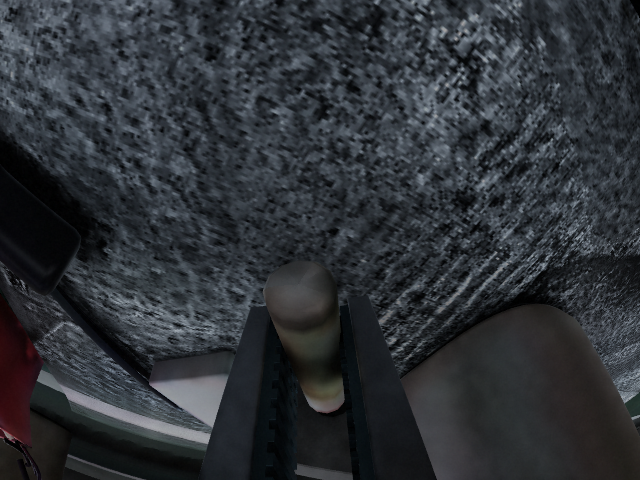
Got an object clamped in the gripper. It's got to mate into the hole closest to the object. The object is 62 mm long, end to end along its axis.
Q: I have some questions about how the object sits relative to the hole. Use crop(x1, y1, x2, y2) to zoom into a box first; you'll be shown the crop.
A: crop(230, 270, 420, 460)
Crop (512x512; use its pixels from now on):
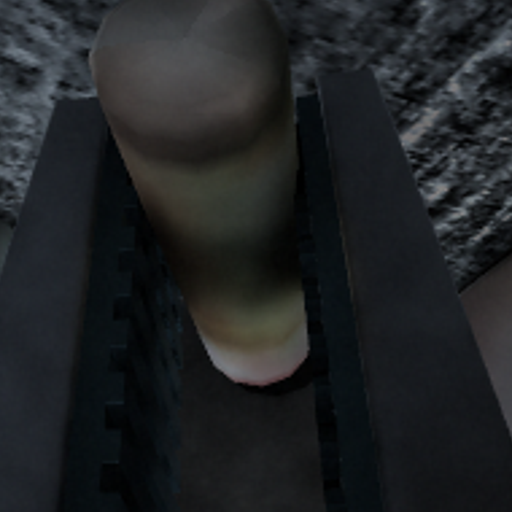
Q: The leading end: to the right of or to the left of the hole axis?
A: Left
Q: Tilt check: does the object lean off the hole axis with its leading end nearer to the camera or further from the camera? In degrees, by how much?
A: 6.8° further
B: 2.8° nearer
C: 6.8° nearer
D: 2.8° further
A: A
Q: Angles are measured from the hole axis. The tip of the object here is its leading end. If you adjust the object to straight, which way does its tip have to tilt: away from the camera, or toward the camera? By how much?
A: Toward the camera, 6.8 degrees
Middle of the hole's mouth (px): (274, 344)
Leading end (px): (259, 338)
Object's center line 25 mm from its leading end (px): (239, 263)
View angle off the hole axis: 23.9°
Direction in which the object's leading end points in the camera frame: [0.09, 0.69, 0.71]
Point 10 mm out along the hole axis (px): (268, 311)
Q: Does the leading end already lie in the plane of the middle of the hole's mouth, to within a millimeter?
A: No
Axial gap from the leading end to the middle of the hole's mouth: 4.0 mm
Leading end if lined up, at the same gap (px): (272, 331)
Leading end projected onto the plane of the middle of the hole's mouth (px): (261, 351)
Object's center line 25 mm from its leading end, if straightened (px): (239, 236)
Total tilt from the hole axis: 6.8°
